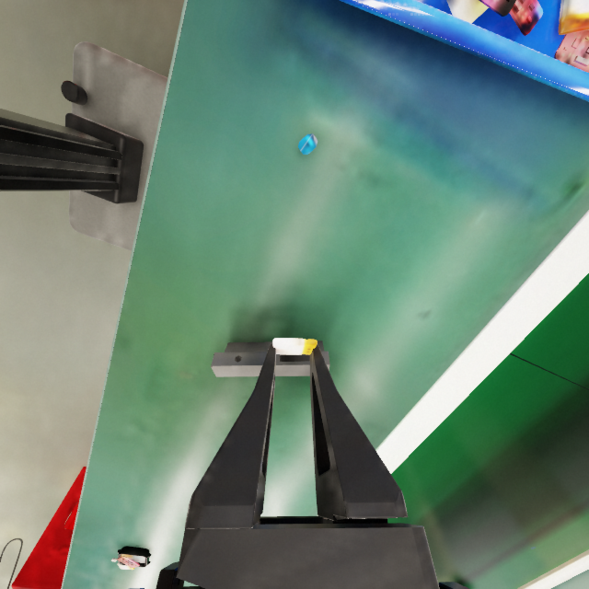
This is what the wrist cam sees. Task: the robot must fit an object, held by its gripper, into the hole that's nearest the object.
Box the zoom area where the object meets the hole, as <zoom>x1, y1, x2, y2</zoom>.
<zoom>210, 280, 350, 420</zoom>
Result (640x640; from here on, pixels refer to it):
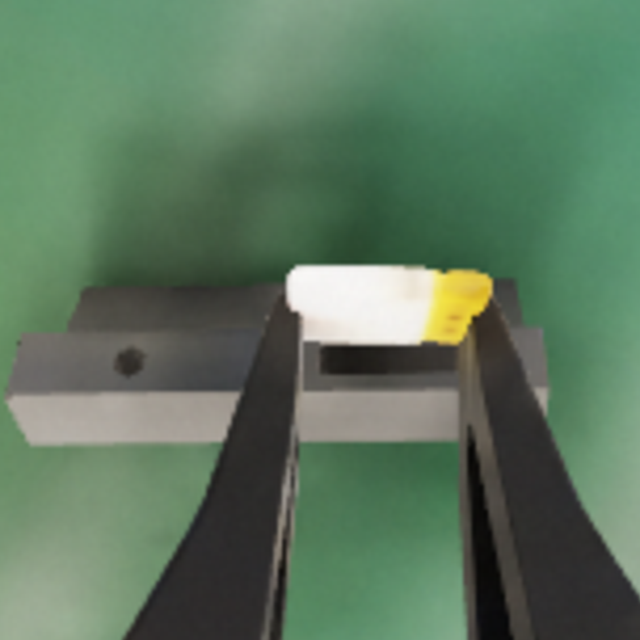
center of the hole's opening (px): [394, 358]
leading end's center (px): [381, 332]
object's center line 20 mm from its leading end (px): [390, 283]
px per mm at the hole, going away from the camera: 5.5
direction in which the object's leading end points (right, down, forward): [-0.05, 0.49, 0.87]
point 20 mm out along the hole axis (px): [392, 289]
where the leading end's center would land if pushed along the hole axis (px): [385, 443]
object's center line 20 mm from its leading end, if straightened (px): [377, 243]
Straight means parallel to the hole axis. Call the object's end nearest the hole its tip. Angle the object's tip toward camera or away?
toward
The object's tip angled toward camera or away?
away
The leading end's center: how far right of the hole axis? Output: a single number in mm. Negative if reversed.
-1.7
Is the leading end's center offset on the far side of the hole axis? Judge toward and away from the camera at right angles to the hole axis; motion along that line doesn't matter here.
no
